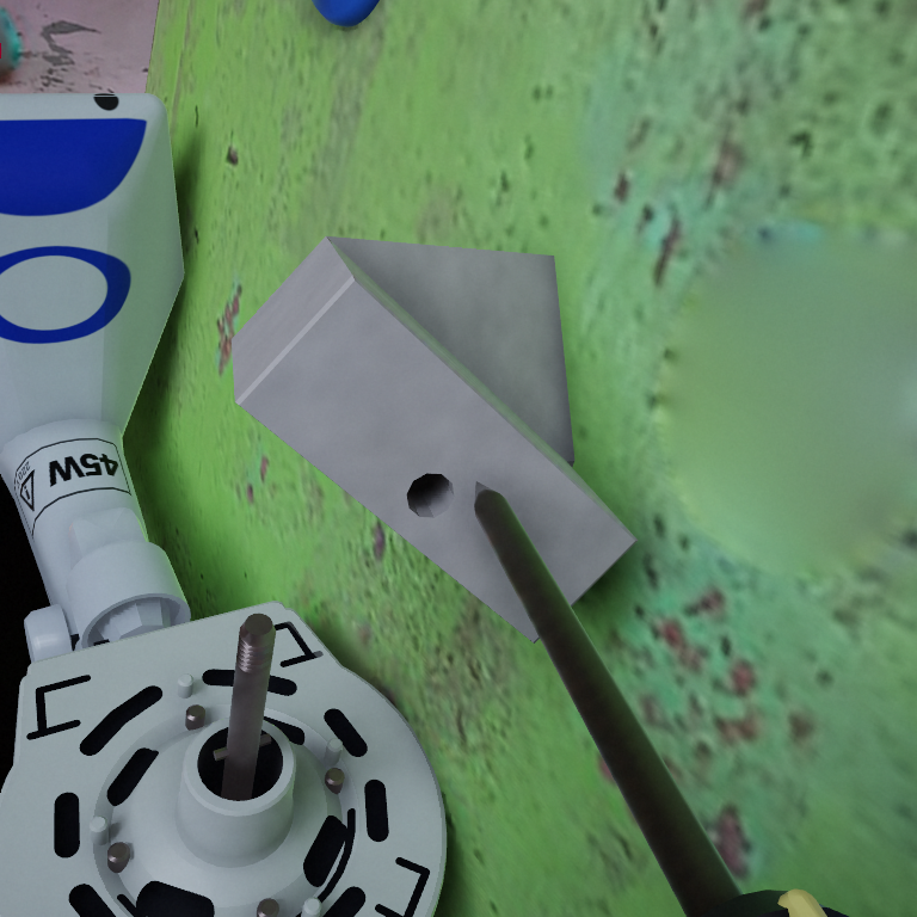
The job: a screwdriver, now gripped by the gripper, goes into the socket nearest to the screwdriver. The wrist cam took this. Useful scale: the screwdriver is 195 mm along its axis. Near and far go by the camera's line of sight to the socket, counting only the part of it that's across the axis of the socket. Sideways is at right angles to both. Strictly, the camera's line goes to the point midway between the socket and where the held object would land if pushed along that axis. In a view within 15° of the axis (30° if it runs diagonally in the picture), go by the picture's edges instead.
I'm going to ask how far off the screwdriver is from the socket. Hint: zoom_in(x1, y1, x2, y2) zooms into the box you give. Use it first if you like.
zoom_in(340, 340, 580, 580)
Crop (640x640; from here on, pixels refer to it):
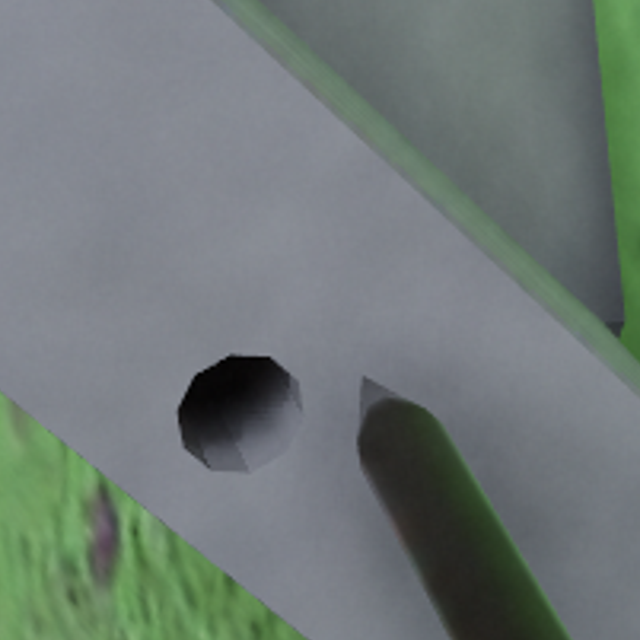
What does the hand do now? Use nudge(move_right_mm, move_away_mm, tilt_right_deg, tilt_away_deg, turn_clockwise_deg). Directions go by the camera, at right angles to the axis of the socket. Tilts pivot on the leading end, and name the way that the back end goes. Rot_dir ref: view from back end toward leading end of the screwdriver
nudge(-8.4, 0.2, 1, -5, 0)
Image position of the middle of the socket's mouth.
(240, 414)
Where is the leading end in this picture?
(362, 375)
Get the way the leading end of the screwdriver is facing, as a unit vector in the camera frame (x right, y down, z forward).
[-0.24, -0.44, 0.87]
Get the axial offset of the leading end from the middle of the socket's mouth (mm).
4.7 mm
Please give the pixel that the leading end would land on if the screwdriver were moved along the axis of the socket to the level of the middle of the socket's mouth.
(345, 350)
